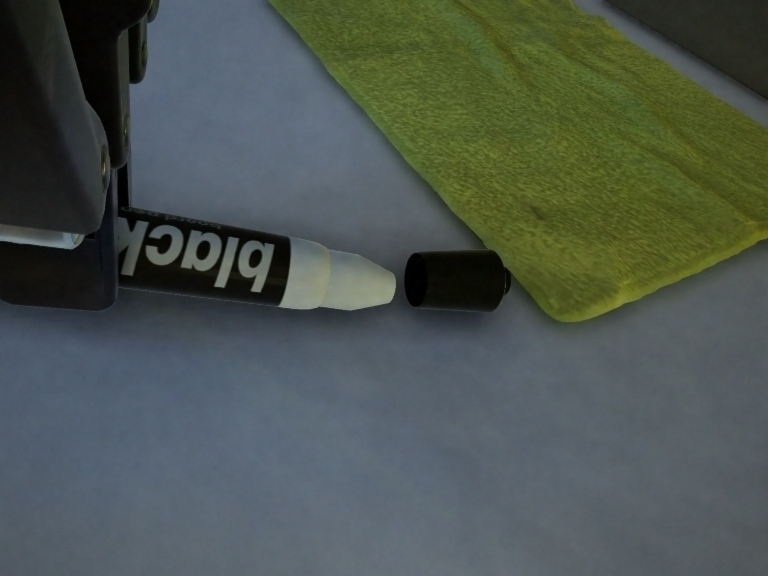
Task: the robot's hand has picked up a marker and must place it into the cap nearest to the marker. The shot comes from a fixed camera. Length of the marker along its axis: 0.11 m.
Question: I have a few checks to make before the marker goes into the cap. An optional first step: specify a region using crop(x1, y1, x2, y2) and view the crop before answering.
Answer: crop(210, 150, 480, 420)
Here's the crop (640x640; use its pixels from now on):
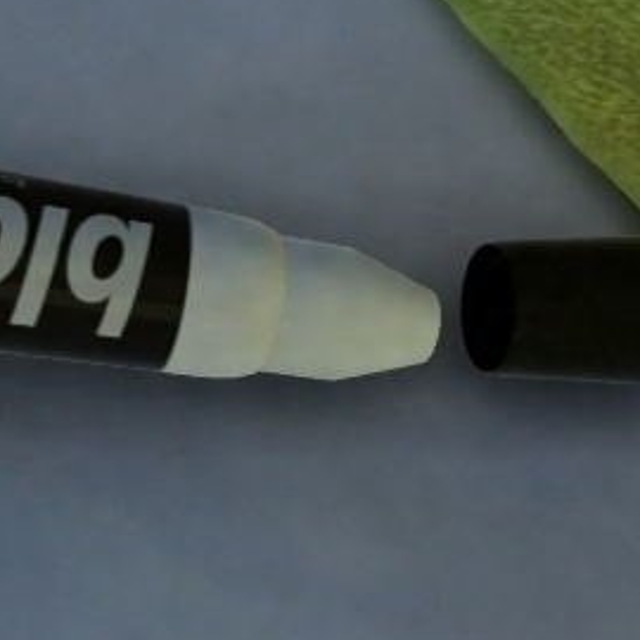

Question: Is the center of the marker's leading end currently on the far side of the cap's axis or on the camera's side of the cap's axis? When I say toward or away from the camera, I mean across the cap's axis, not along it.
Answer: camera's side

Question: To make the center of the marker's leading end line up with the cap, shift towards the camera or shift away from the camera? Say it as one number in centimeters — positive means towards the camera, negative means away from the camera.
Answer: -0.2

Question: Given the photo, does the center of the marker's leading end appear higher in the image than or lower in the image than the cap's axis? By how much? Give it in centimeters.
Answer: lower, 0.2 cm

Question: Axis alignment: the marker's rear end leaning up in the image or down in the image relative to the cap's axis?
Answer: up

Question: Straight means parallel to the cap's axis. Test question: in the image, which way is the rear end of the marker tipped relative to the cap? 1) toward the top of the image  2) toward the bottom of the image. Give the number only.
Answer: 1

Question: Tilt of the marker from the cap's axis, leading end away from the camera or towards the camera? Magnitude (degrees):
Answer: 0 degrees

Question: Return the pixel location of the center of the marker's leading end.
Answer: (425, 327)

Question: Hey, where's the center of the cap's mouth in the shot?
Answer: (488, 307)

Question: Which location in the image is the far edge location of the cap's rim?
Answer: (462, 308)

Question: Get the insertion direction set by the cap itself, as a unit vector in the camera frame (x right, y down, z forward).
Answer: [0.93, 0.01, 0.37]

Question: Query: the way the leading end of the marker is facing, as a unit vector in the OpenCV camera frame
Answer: [0.92, 0.14, 0.37]

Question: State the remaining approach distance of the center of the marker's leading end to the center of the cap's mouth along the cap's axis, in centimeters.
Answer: 0.9 cm

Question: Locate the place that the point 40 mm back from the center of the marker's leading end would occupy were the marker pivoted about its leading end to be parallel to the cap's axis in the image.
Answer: (50, 324)

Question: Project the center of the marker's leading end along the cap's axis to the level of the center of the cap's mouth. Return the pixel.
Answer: (495, 327)

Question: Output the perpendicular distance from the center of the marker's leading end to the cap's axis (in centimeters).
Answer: 0.3 cm
